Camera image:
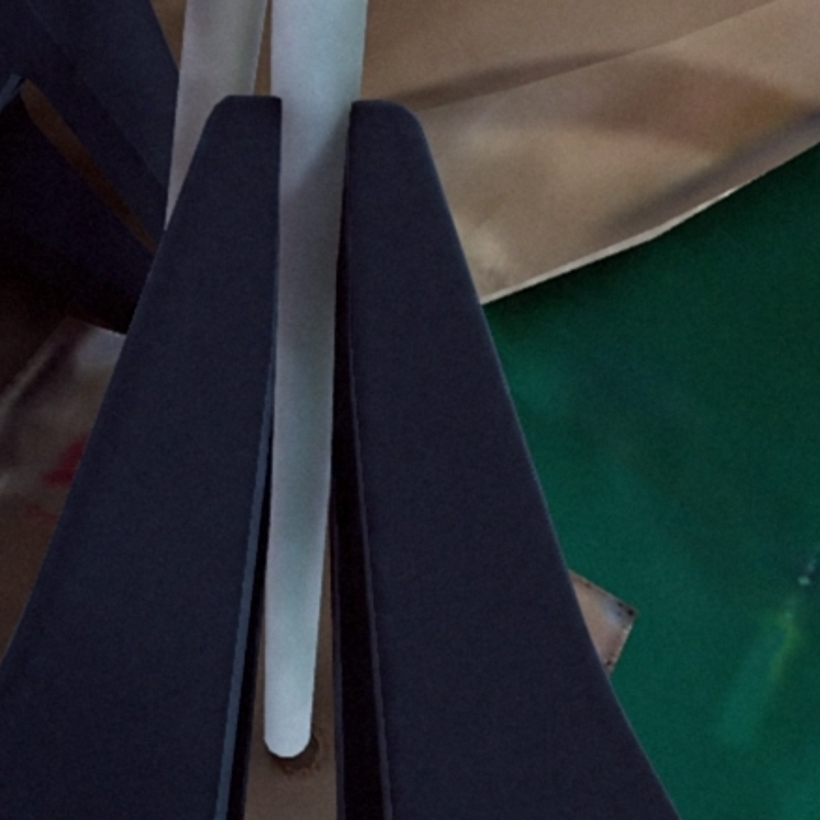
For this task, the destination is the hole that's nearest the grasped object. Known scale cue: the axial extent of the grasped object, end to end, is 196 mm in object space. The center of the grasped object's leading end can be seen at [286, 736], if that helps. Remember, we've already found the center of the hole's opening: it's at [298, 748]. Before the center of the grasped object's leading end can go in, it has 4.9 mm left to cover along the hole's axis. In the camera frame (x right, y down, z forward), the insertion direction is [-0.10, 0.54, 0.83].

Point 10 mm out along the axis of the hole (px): [305, 722]
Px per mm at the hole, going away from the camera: 9.5
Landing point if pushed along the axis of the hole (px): [283, 748]
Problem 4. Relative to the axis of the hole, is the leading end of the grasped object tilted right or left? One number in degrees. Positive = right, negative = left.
4
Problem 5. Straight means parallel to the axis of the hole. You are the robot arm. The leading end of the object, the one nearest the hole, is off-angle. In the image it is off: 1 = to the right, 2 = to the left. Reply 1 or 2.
1
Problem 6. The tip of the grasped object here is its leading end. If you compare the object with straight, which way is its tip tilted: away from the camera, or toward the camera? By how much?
Toward the camera, 2 degrees
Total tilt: 4°
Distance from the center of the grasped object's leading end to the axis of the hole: 1.6 mm
